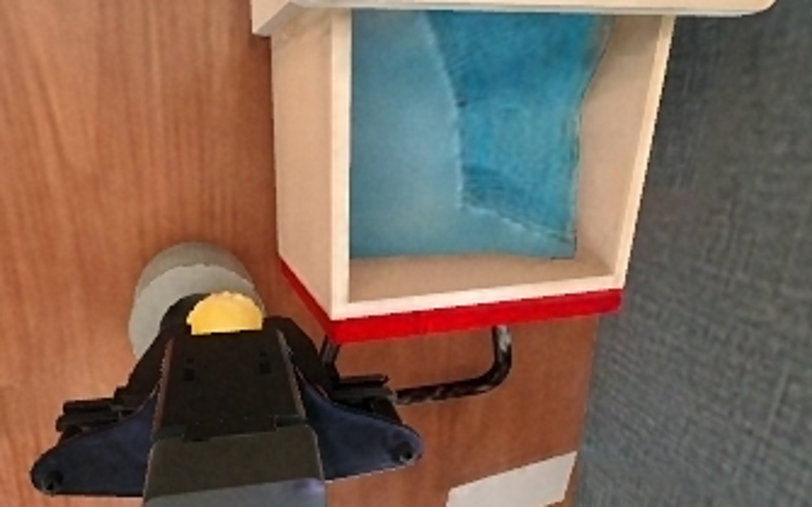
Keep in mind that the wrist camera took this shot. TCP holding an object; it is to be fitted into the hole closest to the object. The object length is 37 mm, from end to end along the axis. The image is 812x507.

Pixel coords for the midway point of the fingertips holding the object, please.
(226, 342)

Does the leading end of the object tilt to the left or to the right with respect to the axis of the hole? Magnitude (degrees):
right, 4°

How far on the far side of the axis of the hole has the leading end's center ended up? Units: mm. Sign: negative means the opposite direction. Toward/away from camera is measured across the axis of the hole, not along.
-1.1

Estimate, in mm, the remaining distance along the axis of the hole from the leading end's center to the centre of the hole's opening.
2.4 mm

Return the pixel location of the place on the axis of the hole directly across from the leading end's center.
(199, 332)

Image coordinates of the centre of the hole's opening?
(199, 329)

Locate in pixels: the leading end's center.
(224, 324)

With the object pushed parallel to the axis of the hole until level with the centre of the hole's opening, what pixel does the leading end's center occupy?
(224, 322)
